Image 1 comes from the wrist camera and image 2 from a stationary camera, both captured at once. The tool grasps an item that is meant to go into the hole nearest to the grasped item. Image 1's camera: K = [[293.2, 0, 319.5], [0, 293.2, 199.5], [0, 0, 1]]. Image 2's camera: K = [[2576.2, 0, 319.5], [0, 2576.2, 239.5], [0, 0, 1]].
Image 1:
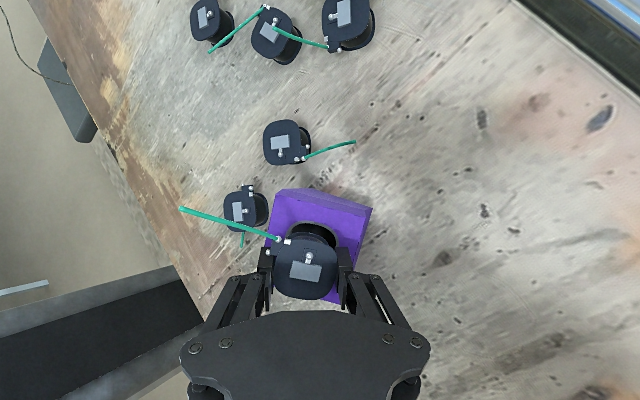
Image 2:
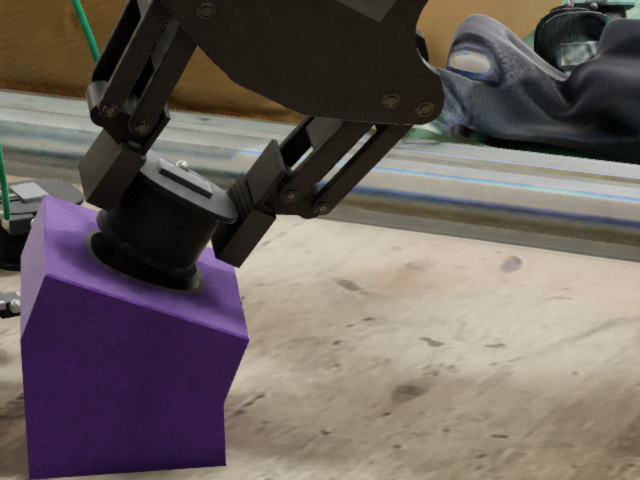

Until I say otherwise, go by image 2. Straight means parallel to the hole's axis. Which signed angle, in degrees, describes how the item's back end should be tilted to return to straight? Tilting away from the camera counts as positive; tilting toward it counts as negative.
-4°

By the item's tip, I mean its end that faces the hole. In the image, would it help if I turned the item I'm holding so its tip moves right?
Yes

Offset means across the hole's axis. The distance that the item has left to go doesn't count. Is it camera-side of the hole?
Yes.

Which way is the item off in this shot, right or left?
It's off to the left.

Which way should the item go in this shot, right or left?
It should go right.
